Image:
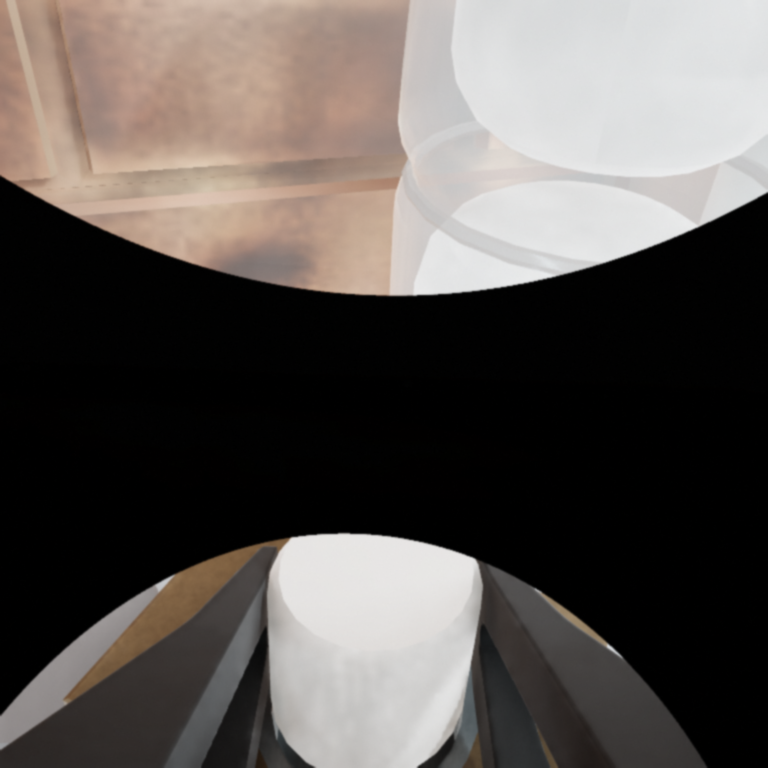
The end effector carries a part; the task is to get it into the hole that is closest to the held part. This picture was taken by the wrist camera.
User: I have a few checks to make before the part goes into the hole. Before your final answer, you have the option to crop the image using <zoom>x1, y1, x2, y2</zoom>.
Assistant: <zoom>180, 438, 510, 768</zoom>
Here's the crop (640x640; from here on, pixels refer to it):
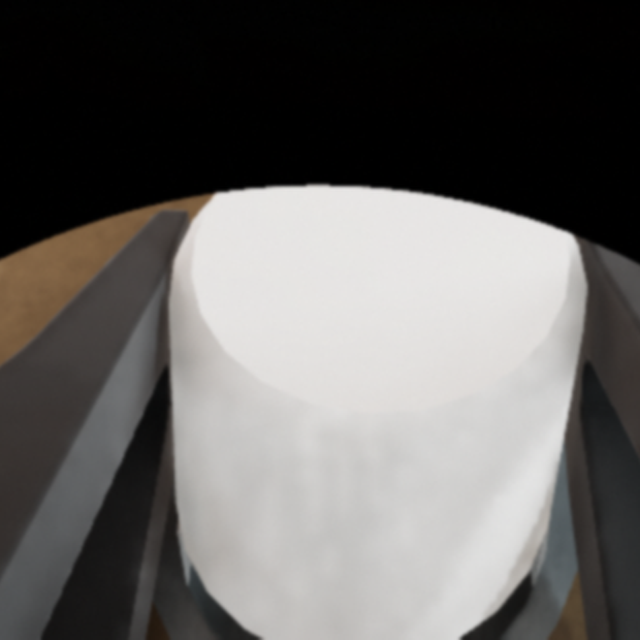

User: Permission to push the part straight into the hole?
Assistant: No. Swing the part's rear end 7° toward the viewer, pivoting on its lower end. Then push it straight in.

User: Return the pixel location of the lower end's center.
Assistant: (366, 469)

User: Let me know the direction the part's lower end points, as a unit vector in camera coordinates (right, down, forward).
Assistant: [-0.05, 0.86, 0.51]

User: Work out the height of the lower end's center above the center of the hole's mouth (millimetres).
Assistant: 5.0 mm

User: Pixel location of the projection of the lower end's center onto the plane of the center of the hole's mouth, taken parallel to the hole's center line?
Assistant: (365, 495)
